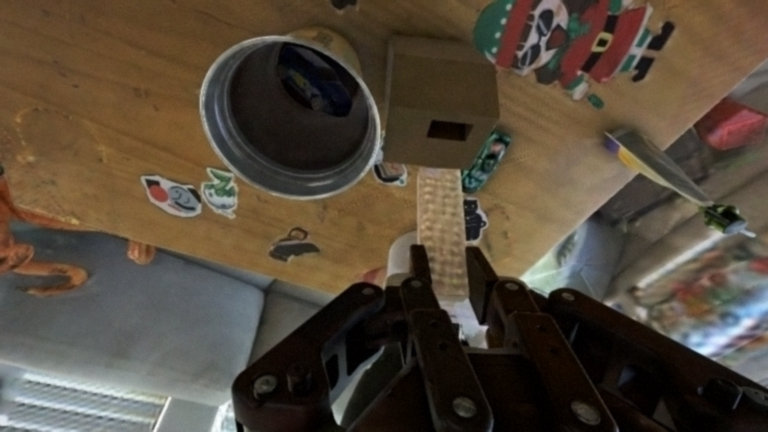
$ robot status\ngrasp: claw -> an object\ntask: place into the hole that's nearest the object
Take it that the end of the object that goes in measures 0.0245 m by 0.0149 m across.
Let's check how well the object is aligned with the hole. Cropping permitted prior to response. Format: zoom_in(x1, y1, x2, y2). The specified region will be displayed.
zoom_in(320, 100, 580, 360)
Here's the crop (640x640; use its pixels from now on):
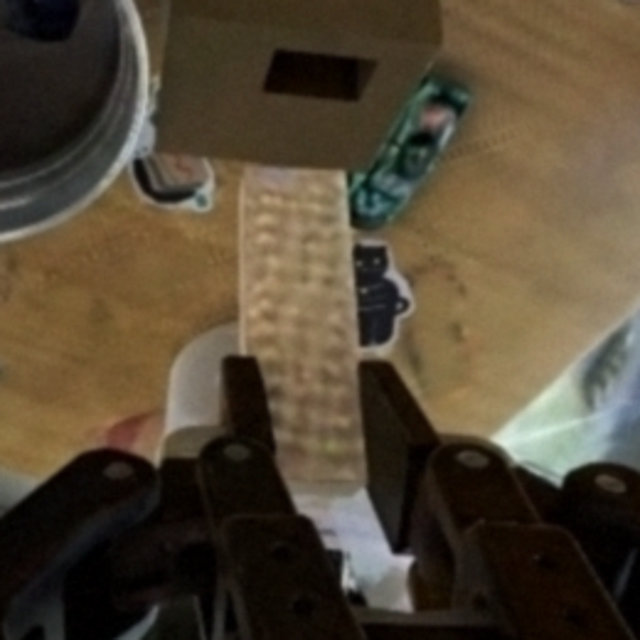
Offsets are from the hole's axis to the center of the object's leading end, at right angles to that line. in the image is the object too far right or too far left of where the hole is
too far left
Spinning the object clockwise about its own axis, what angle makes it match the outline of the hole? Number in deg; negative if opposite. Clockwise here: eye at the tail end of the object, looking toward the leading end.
5
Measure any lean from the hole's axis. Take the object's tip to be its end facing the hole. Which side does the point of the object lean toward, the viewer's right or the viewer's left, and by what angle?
The viewer's left, 2°
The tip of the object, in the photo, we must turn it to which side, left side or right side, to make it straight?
right
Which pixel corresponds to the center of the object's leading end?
(290, 184)
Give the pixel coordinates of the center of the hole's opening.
(318, 76)
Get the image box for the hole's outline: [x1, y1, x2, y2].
[261, 48, 379, 102]
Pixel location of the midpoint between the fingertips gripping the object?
(300, 399)
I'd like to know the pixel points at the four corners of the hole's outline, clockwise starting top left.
(274, 48), (379, 60), (358, 102), (261, 92)
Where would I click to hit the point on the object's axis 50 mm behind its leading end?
(298, 375)
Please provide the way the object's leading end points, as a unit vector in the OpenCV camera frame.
[0.04, -0.89, 0.45]
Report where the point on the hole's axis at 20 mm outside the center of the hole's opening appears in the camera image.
(319, 139)
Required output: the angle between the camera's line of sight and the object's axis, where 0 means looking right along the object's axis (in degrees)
56°
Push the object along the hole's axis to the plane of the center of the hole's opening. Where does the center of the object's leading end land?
(290, 79)
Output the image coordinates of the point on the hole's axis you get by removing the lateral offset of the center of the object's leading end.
(319, 182)
